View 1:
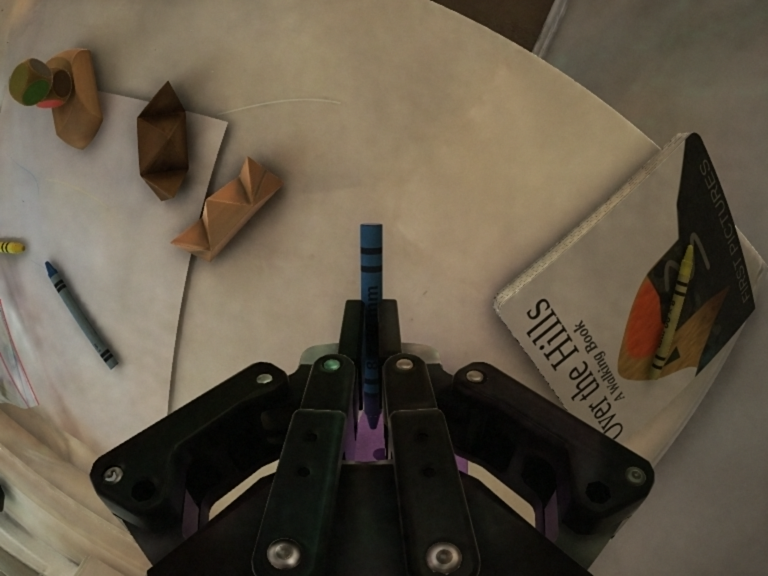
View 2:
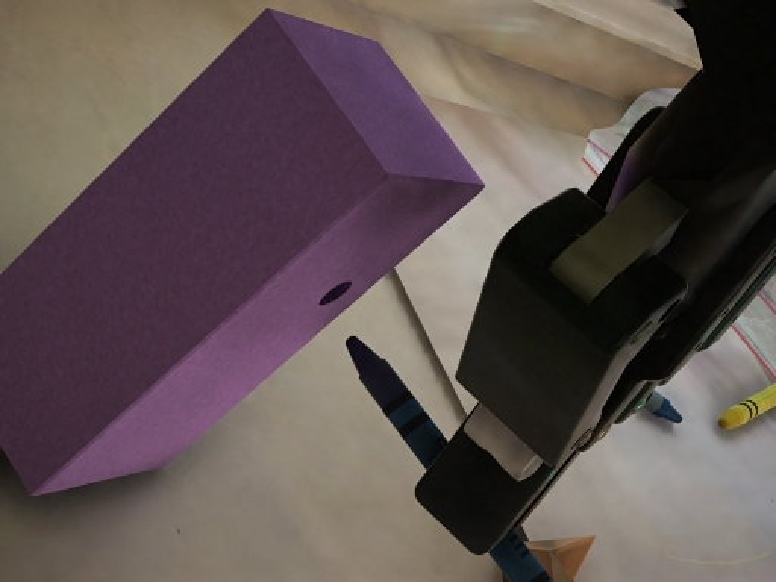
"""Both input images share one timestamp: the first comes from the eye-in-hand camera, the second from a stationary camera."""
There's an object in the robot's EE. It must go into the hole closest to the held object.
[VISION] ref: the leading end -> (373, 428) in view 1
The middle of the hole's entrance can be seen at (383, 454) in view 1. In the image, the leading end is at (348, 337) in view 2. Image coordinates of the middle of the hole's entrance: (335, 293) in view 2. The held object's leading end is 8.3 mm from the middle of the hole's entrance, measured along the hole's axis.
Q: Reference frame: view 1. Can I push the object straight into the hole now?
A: Not yet. Swing the object's tail end 5 degrees right, pivoting on its leading end. Move the object 5.5 mm right and 7.1 mm to the near side. Then push it straight in.
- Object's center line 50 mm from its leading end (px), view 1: (371, 320)
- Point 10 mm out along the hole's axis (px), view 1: (385, 437)
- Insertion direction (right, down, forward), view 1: [-0.09, 0.96, 0.27]
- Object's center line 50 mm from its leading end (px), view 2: (478, 511)
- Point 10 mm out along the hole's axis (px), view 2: (359, 328)
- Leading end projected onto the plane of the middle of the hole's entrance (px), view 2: (329, 309)
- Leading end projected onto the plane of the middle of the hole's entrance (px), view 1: (371, 443)

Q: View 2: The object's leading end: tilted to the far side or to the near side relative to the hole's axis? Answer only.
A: Near side
